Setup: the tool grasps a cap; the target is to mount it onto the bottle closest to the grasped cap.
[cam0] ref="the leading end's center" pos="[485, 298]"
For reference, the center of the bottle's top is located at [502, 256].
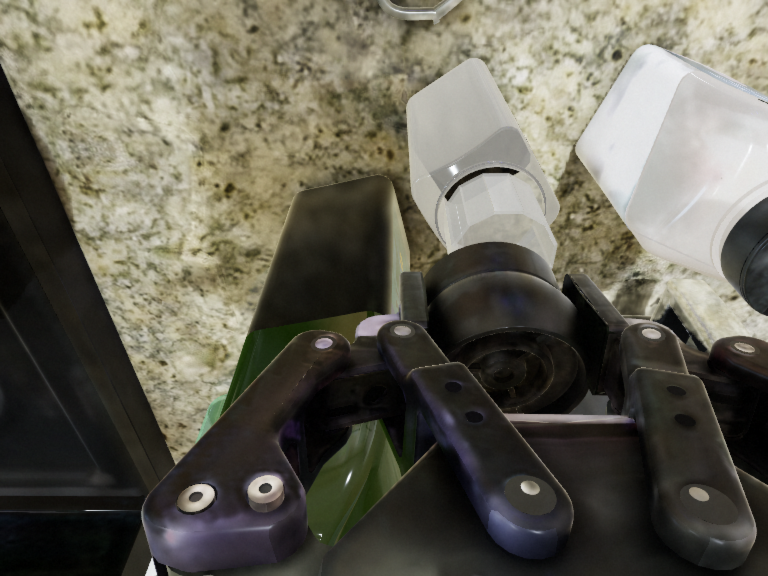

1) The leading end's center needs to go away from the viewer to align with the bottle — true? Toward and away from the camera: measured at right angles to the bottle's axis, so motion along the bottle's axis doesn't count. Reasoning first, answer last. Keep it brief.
Leading end at [485, 298], bottle at [502, 256]
Gap along the axis ≈ 28.6 mm
Pushed straight on, it lands at [475, 252]
Its miss has a component of 11.3 px toward the viewer
Scale that way ≈ 2.13 px/mm
Offset = 11.3 / 2.13 = 5.3 mm
=> yes
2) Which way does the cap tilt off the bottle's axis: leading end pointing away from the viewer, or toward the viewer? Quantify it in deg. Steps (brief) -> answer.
Leading end at [485, 298]
30 mm back along its center line: [501, 363]
If it were straight, that would be at [499, 361]
The difference has a component of 2.6 px away from the viewer
At about 2.38 px/mm, that's 2.6 / 2.38 = 1.1 mm
Its rear end leans asin(1.1 / 30) = 2° that way, so its leading end points toward the viewer
=> toward, 2°
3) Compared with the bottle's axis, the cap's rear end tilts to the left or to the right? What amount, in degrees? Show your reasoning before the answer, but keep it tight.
Leading end at [485, 298]
30 mm back along its center line: [501, 363]
If it were straight, that would be at [499, 361]
The difference has a component of 0.5 px to the right
At about 3.44 px/mm, that's 0.5 / 3.44 = 0.1 mm
Its rear end leans asin(0.1 / 30) = 0° that way
=> 0°
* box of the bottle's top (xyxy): [450, 210, 556, 297]
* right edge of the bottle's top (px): [556, 242]
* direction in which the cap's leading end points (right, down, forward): [0.00, -0.63, 0.78]
